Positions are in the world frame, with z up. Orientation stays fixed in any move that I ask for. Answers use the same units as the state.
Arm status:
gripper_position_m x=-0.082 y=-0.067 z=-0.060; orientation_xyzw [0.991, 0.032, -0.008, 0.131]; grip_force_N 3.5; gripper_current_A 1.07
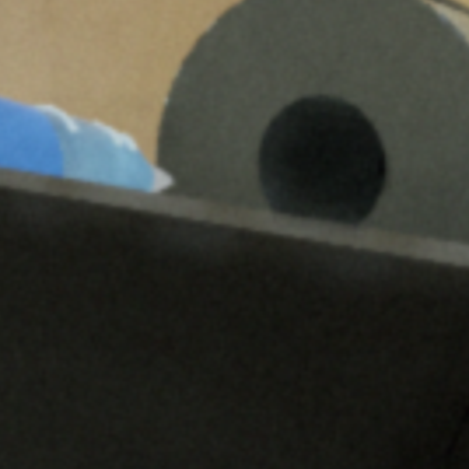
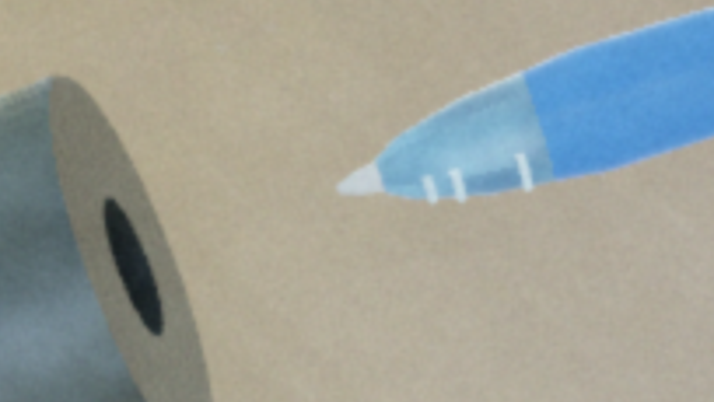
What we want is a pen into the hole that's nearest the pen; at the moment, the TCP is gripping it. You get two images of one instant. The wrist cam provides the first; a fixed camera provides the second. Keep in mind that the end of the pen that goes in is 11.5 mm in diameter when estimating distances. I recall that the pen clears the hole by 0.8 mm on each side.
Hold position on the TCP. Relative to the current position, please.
x=0.000 y=0.000 z=0.000
